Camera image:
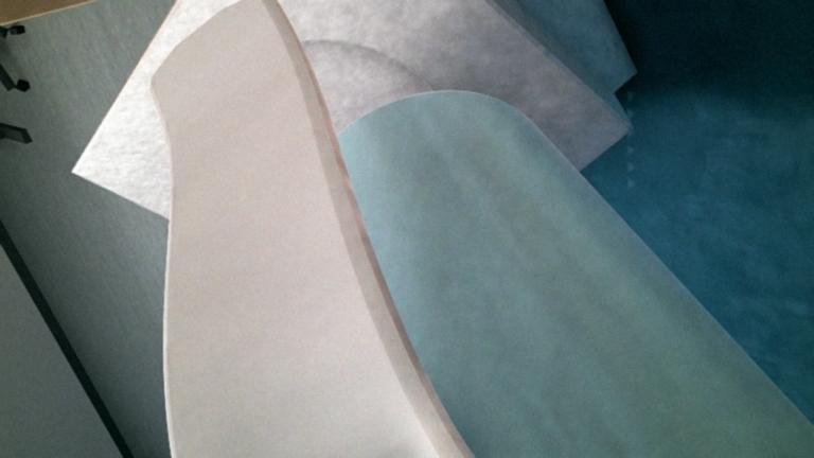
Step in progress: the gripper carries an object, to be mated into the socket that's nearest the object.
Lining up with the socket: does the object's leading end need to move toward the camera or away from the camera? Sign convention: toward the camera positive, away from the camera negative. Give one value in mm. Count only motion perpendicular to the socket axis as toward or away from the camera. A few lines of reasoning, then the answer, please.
Leading end at [427, 203], socket at [330, 155]
Gap along the axis ≈ 28.9 mm
Pushed straight in, it lands at [419, 139]
Its miss has a component of 14.5 px toward the camera
Scale that way ≈ 2.84 px/mm
Offset = 14.5 / 2.84 = 5.1 mm
Answer: -5.1
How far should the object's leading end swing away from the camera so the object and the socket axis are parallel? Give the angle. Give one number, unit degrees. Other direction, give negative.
-2
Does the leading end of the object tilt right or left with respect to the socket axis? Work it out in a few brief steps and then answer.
Leading end at [427, 203]
50 mm back along its center line: [490, 360]
If it were straight, that would be at [447, 369]
The difference has a component of 42.4 px right
At about 5.09 px/mm, that's 42.4 / 5.09 = 8.3 mm
Its back end leans asin(8.3 / 50) = 10° that way, so its leading end points left
Answer: Left
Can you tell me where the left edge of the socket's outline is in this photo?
[206, 158]
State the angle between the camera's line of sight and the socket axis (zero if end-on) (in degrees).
36°
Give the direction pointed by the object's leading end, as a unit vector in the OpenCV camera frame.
[-0.22, -0.64, 0.74]
